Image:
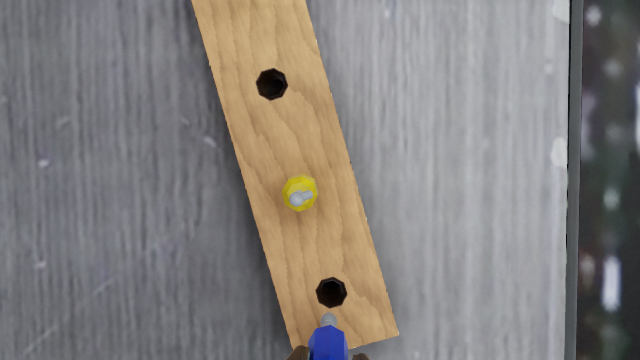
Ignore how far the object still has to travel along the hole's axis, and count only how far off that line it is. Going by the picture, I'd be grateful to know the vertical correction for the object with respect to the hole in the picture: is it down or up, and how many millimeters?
Up, 2.0 mm
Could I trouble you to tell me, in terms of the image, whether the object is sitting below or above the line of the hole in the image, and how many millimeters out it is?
Below, 2.0 mm
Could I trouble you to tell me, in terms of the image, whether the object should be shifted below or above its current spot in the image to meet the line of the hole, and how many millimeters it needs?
Above, 2.0 mm
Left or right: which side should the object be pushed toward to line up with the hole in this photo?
right
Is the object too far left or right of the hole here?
left
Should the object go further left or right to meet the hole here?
right
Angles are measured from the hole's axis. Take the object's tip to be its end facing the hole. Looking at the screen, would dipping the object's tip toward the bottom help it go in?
Yes
